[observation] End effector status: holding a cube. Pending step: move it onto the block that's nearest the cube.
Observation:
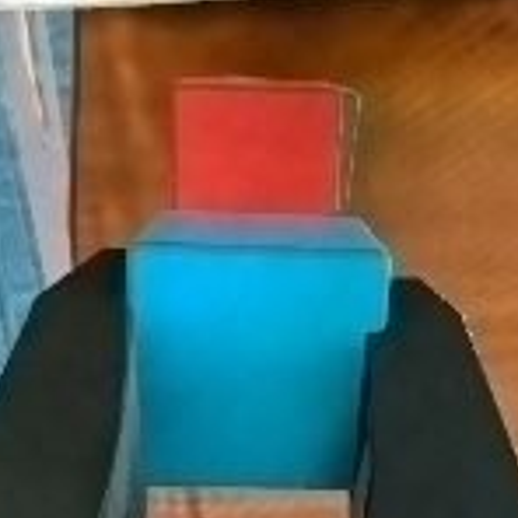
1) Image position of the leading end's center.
(256, 313)
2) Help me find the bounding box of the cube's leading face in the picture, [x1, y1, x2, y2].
[155, 209, 363, 410]
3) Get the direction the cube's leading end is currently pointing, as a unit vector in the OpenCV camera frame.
[-0.04, -0.28, 0.96]
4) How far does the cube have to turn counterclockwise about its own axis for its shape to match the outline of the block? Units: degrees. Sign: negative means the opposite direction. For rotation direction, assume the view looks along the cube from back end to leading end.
1
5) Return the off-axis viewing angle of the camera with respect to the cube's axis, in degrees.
14 degrees
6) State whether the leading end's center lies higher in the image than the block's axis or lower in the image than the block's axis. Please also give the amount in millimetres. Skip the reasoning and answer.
lower, 0.2 mm
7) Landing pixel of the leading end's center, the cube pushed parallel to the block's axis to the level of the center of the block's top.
(257, 260)
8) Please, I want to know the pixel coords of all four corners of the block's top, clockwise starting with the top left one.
(168, 84), (343, 88), (330, 410), (176, 409)
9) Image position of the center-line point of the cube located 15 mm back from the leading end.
(256, 341)
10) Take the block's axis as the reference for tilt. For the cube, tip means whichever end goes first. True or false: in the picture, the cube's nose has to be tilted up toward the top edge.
True
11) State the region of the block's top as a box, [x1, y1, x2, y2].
[168, 84, 343, 410]
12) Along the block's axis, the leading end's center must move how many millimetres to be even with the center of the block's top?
Can't tell exactly from nearly end-on: roughly 23 to 40 mm. A side view would settle it.
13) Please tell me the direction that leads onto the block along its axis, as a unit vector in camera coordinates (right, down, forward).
[-0.04, -0.33, 0.94]
